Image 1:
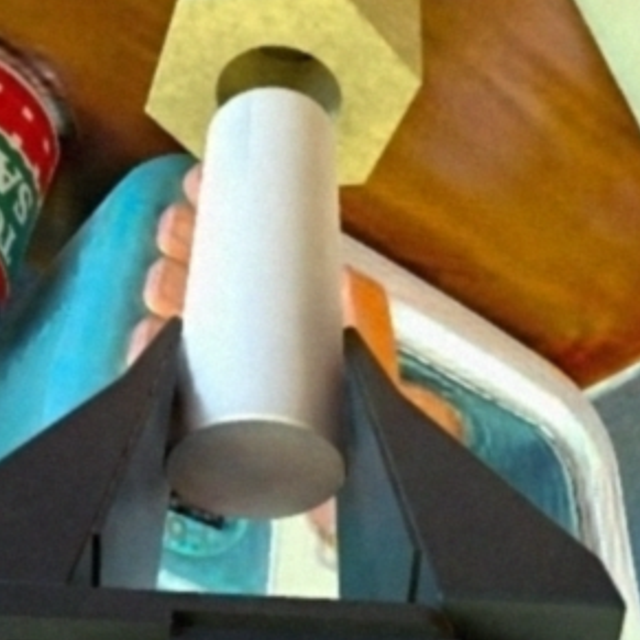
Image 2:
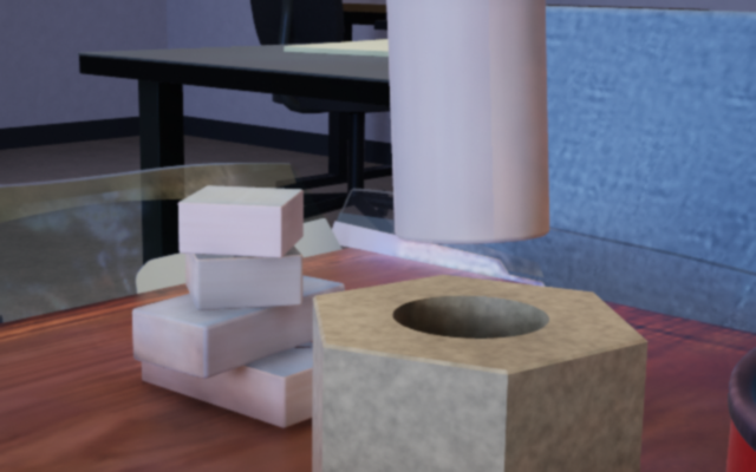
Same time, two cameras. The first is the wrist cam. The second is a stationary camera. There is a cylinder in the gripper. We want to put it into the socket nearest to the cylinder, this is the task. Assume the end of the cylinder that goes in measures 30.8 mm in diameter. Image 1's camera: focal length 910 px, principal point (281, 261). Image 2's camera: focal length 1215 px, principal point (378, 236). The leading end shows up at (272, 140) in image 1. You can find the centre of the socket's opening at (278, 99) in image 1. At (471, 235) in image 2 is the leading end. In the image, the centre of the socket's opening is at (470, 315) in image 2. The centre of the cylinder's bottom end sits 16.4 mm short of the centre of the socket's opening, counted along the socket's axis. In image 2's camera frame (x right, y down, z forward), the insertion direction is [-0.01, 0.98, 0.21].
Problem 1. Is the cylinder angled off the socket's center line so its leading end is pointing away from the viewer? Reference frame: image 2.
No
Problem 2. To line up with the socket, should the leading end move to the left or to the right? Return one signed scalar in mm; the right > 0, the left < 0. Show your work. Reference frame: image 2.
Leading end at (471, 235), socket at (470, 315)
Gap along the axis ≈ 16.4 mm
Pushed straight in, it lands at (469, 315)
Its miss has a component of 1.3 px to the left
Scale that way ≈ 5.05 px/mm
Offset = 1.3 / 5.05 = 0.3 mm
Final answer: 0.3
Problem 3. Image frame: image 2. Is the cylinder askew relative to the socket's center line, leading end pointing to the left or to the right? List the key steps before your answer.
Leading end at (471, 235)
30 mm back along its center line: (468, 80)
If it were straight, that would be at (476, 81)
The difference has a component of 8.1 px to the left
At about 5.23 px/mm, that's 8.1 / 5.23 = 1.5 mm
Its tail end leans asin(1.5 / 30) = 3° that way, so its leading end points to the right
Final answer: Right
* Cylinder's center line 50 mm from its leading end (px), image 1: (268, 293)
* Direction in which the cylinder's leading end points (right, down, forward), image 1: [0.01, -0.69, 0.72]
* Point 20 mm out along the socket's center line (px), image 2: (473, 216)
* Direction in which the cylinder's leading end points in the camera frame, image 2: [0.03, 0.99, 0.12]
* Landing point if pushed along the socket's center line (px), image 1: (278, 98)
